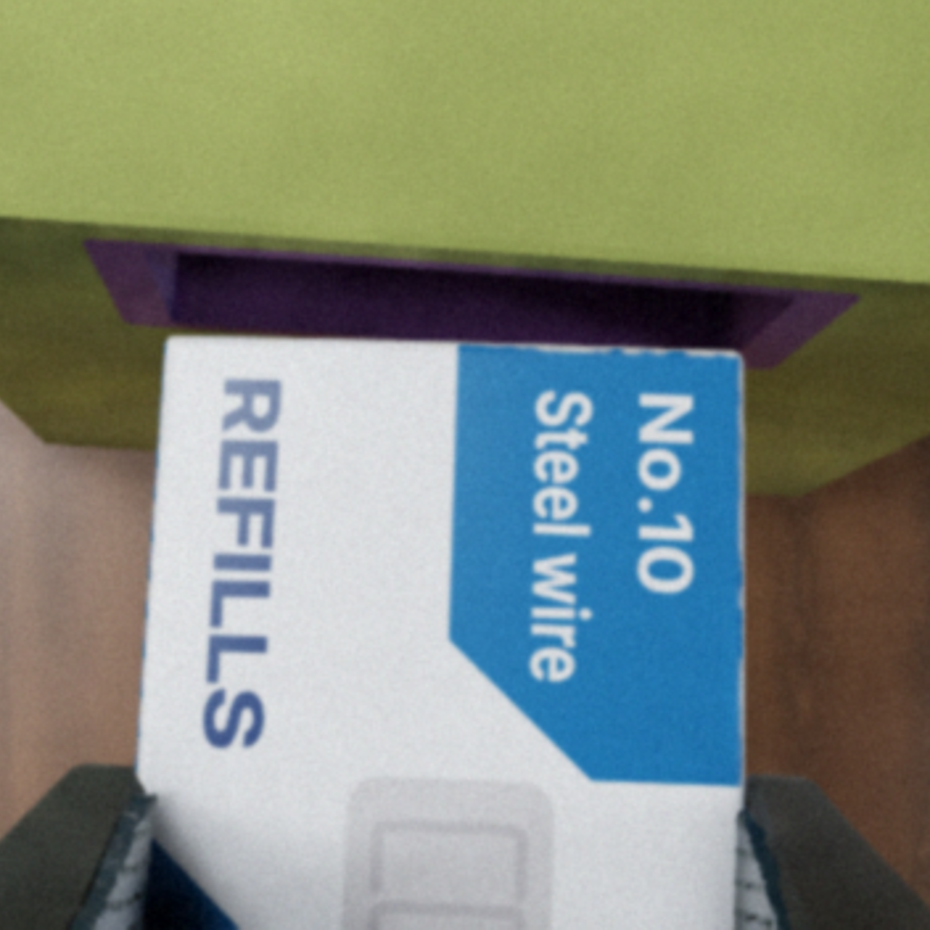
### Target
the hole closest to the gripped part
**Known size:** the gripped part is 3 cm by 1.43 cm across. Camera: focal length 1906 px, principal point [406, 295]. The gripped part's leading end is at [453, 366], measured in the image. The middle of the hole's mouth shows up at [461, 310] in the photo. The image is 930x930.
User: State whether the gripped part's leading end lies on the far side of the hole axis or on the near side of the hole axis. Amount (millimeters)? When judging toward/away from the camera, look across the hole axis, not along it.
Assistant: 3.8 mm to the near side
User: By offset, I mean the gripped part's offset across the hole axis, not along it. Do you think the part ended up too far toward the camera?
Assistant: Yes
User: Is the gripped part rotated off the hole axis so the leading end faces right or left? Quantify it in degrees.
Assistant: 2° left
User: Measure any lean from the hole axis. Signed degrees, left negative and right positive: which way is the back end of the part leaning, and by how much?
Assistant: +2°
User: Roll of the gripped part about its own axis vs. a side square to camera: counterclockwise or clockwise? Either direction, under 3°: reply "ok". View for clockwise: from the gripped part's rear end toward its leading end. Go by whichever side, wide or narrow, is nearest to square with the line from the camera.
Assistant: ok
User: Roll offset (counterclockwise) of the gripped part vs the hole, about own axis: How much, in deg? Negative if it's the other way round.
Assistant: 4
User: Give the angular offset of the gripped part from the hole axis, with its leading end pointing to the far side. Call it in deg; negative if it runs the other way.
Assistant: 1
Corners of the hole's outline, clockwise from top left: [142, 248], [801, 295], [728, 362], [172, 322]
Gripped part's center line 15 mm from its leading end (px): [444, 643]
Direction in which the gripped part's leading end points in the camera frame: [0.04, -0.97, 0.23]
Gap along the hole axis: 4.0 mm
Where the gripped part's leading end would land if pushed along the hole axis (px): [458, 295]
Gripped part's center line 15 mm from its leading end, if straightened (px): [437, 642]
